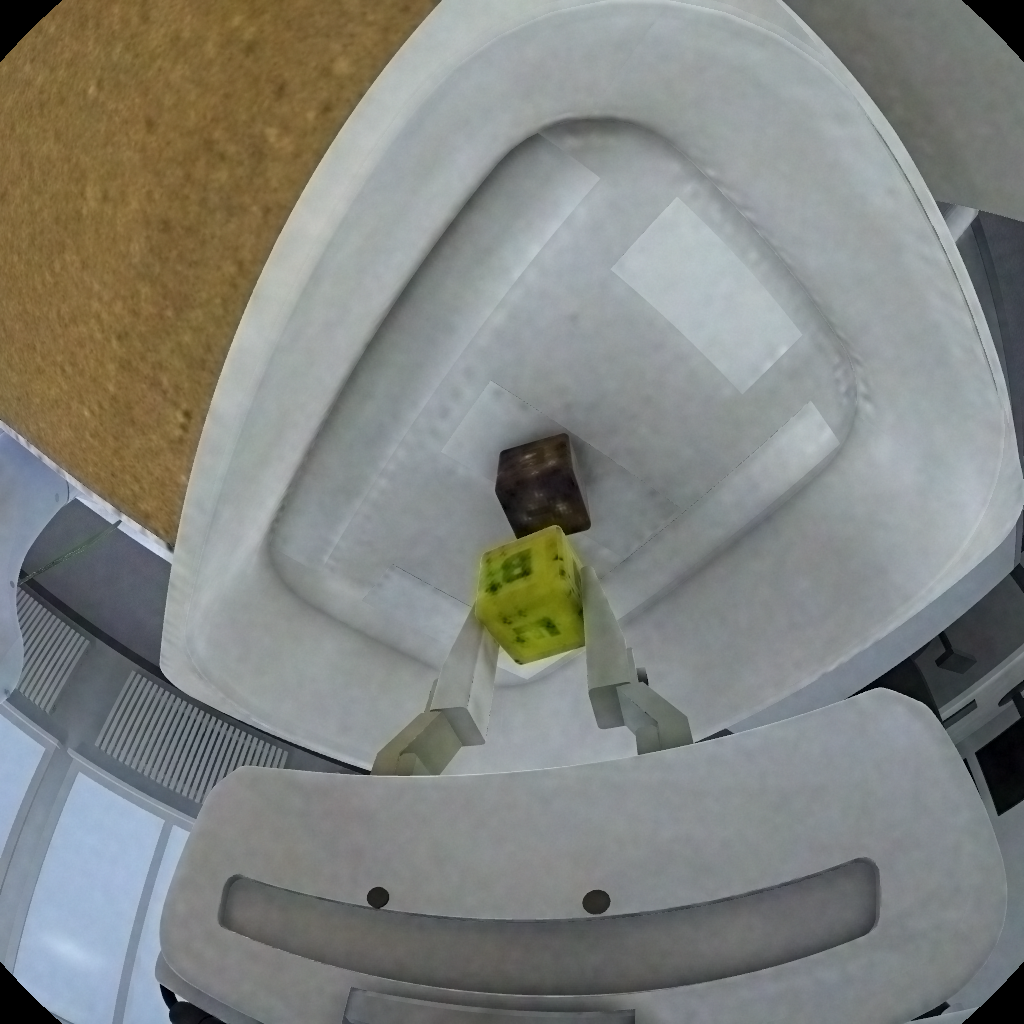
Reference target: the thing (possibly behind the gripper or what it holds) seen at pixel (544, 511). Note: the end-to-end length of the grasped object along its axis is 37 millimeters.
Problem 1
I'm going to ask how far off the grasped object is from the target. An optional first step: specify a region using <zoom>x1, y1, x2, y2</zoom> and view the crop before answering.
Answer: <zoom>420, 410, 710, 700</zoom>
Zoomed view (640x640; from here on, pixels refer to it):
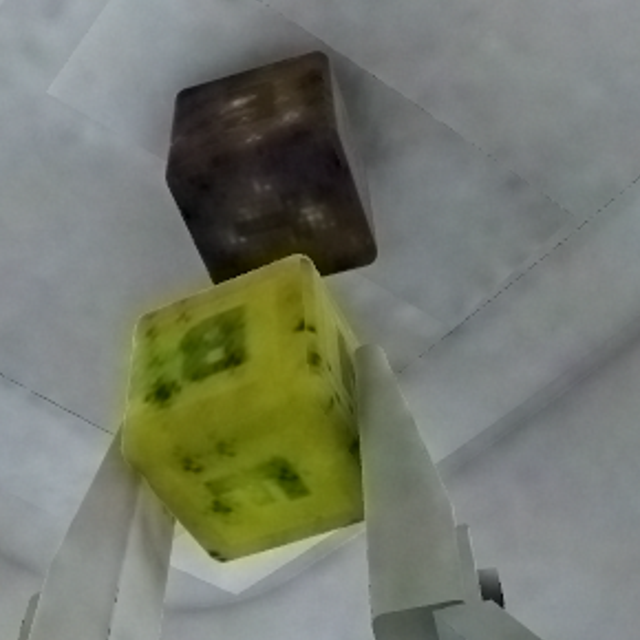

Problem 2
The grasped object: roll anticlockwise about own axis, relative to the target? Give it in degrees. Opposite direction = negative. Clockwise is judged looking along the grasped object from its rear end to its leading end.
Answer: 8

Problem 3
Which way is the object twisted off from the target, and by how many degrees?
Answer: Counterclockwise, 8°

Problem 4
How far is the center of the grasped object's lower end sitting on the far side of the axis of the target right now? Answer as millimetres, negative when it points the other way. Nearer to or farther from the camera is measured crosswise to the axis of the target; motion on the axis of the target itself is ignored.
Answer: 10.4

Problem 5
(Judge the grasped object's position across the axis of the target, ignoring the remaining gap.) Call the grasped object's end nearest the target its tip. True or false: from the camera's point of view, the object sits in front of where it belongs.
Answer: False

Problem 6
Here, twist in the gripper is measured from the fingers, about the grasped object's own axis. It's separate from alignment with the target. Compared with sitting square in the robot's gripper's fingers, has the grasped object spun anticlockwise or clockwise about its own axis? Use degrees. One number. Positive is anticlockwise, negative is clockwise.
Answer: 11

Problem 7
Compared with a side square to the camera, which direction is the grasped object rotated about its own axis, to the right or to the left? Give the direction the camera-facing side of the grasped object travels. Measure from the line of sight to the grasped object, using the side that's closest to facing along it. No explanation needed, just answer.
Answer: Left

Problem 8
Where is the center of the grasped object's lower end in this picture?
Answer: (259, 343)

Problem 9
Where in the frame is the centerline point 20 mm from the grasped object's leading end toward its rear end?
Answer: (260, 418)

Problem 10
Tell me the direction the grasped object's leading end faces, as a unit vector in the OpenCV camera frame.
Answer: [0.03, -0.59, 0.81]

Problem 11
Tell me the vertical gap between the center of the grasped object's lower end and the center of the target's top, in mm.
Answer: 24.3

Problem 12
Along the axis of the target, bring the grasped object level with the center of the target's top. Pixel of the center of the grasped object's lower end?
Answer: (259, 264)
